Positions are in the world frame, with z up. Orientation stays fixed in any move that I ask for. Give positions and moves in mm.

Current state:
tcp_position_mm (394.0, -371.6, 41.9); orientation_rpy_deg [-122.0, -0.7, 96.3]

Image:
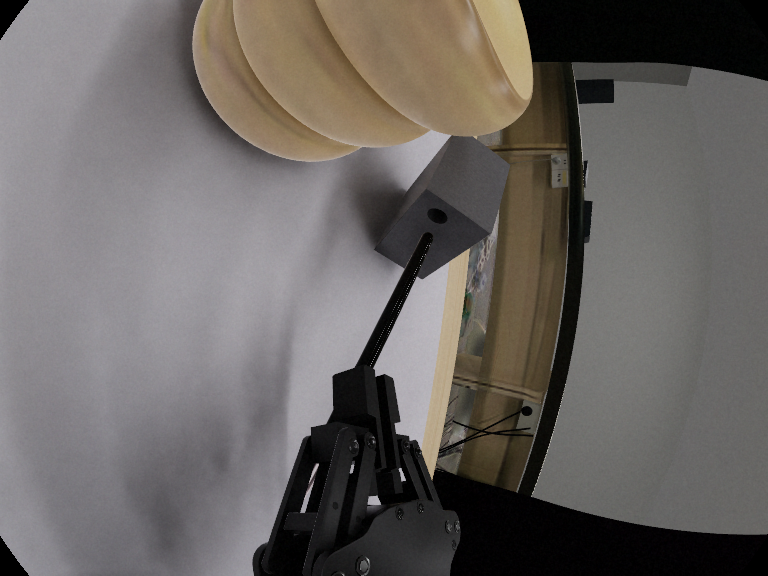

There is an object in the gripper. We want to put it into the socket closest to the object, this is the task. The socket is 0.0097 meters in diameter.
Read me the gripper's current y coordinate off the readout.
-371.6
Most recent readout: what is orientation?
[-122.0, -0.7, 96.3]
